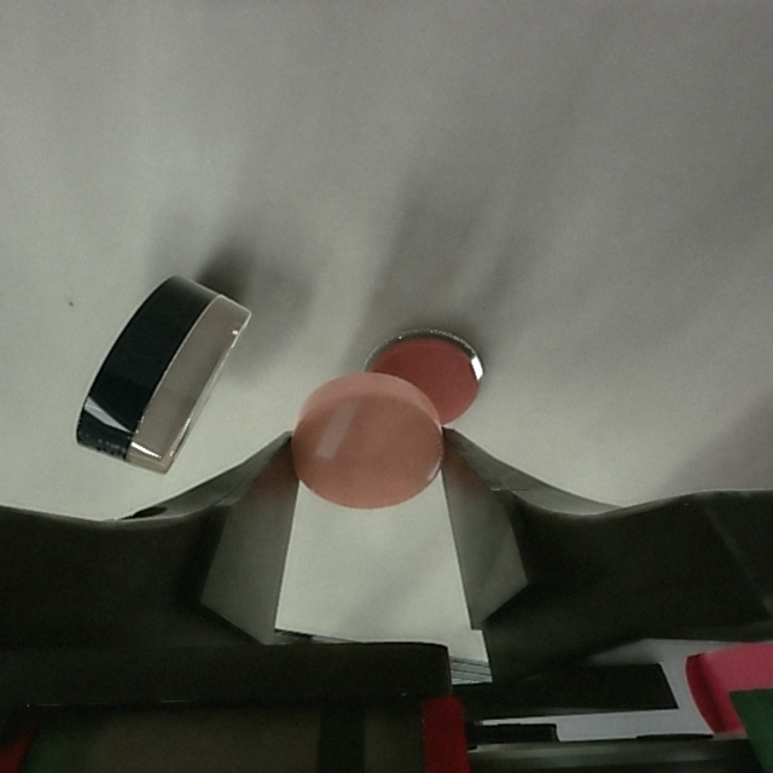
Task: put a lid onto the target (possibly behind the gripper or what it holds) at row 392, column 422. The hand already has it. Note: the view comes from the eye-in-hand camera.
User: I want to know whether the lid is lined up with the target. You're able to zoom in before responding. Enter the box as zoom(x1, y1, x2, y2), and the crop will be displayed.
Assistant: zoom(170, 250, 490, 570)
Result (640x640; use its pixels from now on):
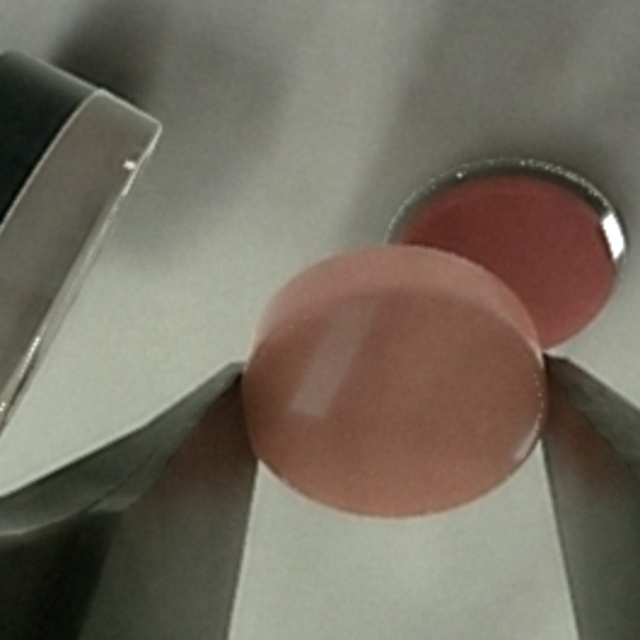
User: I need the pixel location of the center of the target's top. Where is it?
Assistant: (504, 284)
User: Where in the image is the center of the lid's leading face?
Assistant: (395, 369)
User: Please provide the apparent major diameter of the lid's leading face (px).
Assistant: 290 px
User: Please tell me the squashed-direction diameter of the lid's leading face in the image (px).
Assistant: 226 px
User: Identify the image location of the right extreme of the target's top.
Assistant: (615, 281)
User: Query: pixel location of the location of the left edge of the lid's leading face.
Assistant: (251, 375)
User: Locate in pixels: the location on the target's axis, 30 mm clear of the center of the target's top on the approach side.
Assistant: (514, 388)
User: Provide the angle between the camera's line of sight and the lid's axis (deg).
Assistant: 39 degrees
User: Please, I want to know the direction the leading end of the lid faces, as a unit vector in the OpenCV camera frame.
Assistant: [-0.03, -0.53, 0.85]
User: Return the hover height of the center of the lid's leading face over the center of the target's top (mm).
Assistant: 26.1 mm
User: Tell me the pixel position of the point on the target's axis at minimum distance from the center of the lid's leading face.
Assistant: (513, 372)
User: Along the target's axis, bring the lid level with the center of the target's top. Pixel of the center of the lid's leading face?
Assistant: (401, 281)
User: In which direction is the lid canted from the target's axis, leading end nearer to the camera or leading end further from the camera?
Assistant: further
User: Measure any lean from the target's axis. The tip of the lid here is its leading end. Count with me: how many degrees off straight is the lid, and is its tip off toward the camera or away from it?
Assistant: 8 degrees, away from the camera.
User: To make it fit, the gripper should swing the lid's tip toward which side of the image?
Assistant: Right
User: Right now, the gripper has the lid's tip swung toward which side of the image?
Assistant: Left
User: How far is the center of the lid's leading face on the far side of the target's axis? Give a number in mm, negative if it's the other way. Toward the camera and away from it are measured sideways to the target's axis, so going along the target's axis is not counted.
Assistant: -1.5
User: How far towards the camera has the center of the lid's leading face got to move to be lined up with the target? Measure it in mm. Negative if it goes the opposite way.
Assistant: -1.5
